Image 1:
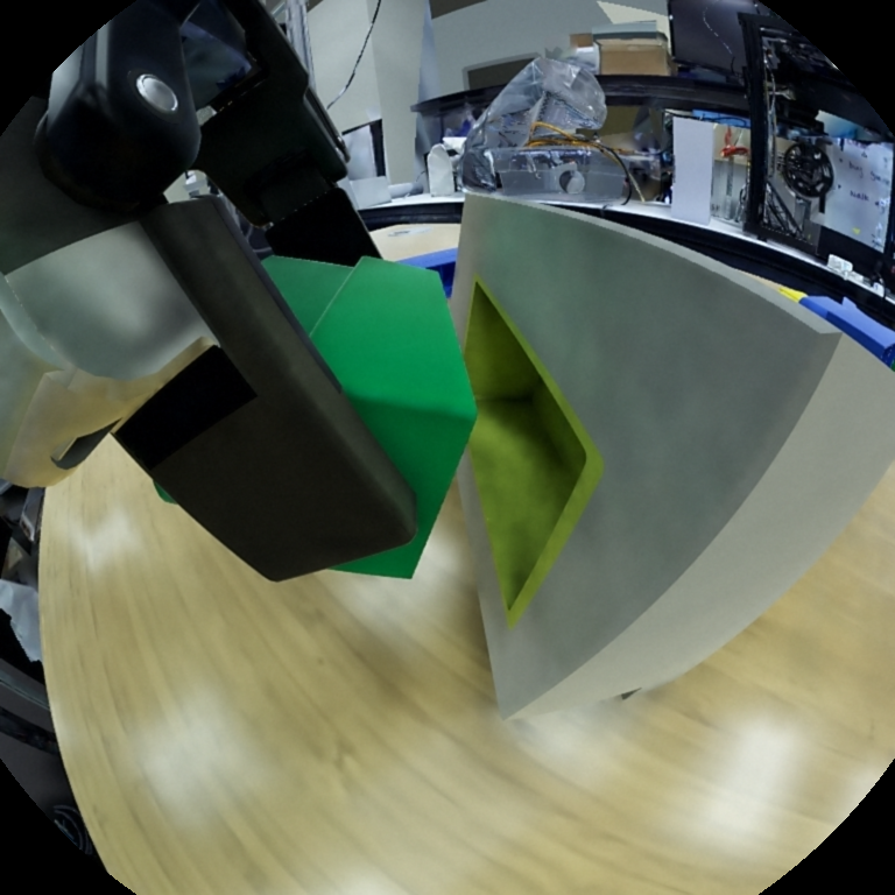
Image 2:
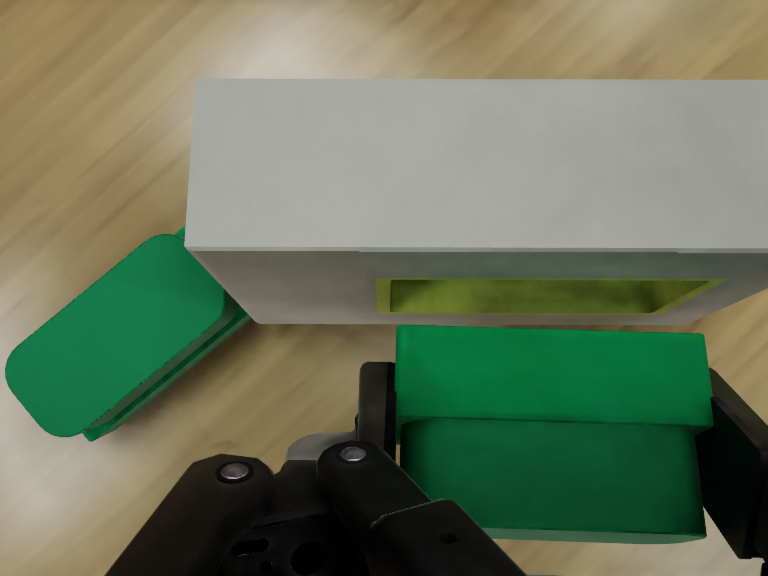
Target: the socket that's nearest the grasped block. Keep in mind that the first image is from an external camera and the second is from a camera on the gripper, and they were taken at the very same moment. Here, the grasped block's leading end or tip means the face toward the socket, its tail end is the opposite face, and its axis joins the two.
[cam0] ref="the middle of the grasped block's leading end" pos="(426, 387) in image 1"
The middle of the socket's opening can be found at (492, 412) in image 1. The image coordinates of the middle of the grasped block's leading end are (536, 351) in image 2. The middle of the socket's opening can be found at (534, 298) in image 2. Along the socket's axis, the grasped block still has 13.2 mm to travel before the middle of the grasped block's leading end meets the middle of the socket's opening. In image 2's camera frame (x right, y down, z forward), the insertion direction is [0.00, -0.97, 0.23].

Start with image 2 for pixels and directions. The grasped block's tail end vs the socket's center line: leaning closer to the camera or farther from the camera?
closer
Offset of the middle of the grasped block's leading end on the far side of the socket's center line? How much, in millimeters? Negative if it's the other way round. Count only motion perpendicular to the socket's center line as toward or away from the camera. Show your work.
Image 2: leading end at (536, 351), socket at (534, 298)
Image 1: leading end at (426, 387), socket at (492, 412)
Let g be the gap along the axis, d the offset away from image 2's camera, and s the offset to the right in image 2
s ≈ 0.0 mm
In image 2 it looks 12.0 mm out along the axis: 0.98 g + 0.21 d = 12.0
In image 1 it looks -4.2 mm across the axis (down is positive): 0.92 d + 0.38 s = -4.2
Solving: g = 13.2 mm, d = -4.6 mm
Final answer: -4.6
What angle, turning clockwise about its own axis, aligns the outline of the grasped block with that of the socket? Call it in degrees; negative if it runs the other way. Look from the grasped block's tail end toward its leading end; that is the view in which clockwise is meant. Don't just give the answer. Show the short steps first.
Across its leading end, its midline runs from (395, 347) to (678, 355)
Matched to the socket, that would run from (395, 346) to (677, 356)
So it's rolled about 1° counterclockwise
Final answer: 1
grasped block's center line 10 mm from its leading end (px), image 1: (374, 377)
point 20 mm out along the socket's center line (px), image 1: (389, 408)
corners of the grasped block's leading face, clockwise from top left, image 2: (396, 323), (705, 333), (655, 375), (395, 367)
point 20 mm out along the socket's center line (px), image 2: (537, 384)
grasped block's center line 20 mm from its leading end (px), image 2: (540, 441)
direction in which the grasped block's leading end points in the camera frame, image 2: [0.03, -0.92, 0.38]
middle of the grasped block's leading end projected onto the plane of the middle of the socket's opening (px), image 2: (534, 293)
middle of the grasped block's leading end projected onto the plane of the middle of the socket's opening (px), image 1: (495, 390)
